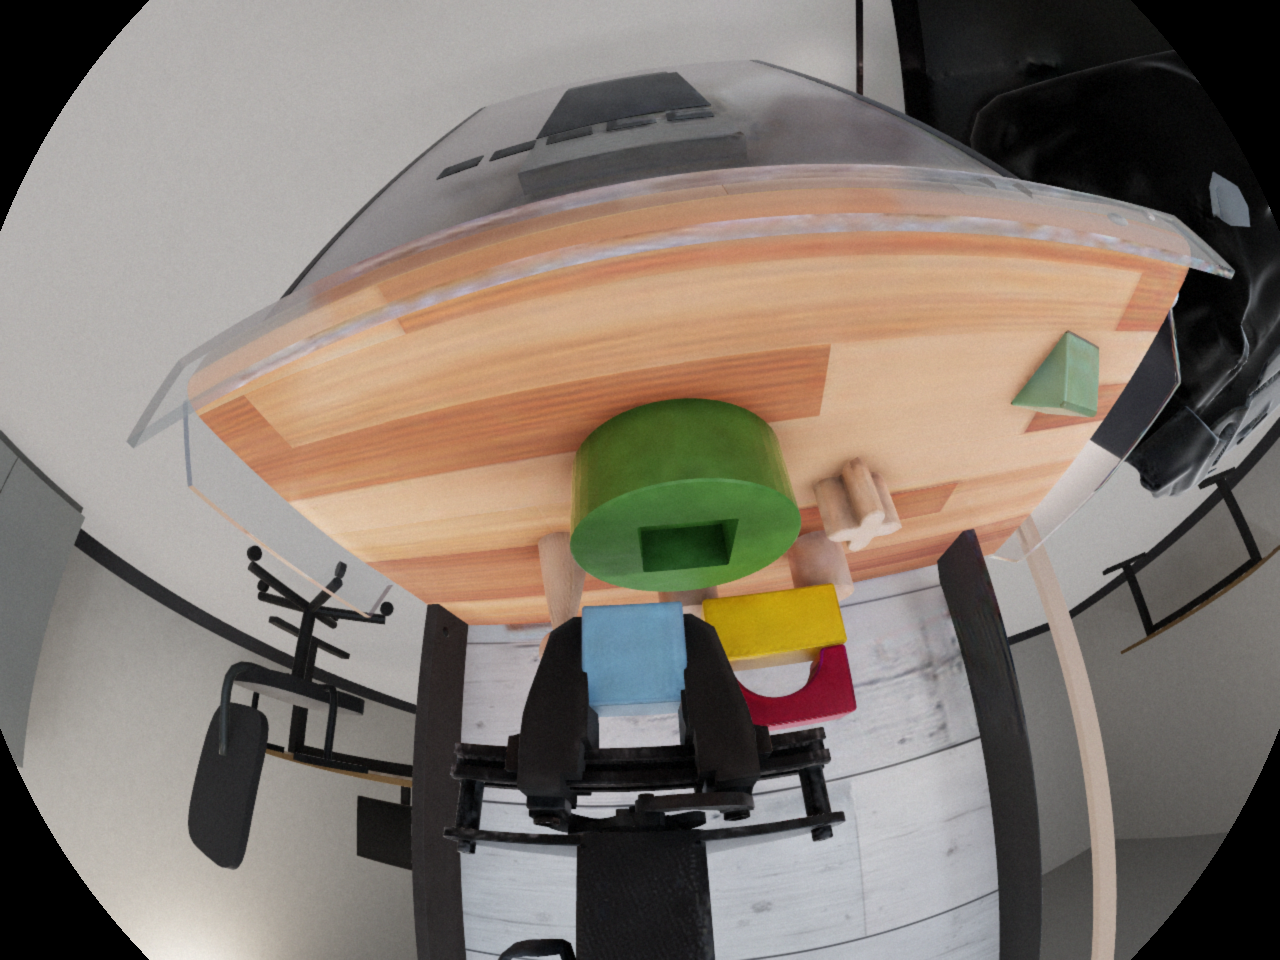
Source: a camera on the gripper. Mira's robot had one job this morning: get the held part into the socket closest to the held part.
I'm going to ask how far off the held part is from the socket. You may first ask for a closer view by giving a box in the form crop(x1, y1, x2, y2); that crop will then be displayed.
crop(420, 430, 770, 780)
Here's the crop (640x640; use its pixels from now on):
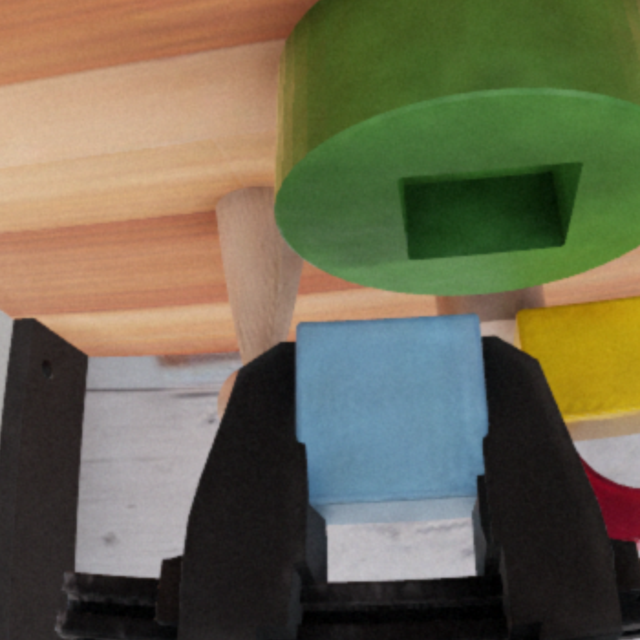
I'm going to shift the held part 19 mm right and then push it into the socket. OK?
Yes. It's already straight, so go ahead.
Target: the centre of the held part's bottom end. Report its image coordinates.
[391, 347]
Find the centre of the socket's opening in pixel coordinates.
[488, 215]
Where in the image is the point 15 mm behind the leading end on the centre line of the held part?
[395, 431]
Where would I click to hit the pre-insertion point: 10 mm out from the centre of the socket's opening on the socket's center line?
[494, 265]
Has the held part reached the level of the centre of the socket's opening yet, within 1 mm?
No
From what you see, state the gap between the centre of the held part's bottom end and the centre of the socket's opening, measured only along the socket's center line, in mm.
23
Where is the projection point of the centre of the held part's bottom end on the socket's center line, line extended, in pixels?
[503, 336]
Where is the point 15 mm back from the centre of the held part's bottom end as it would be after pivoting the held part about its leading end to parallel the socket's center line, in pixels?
[396, 431]
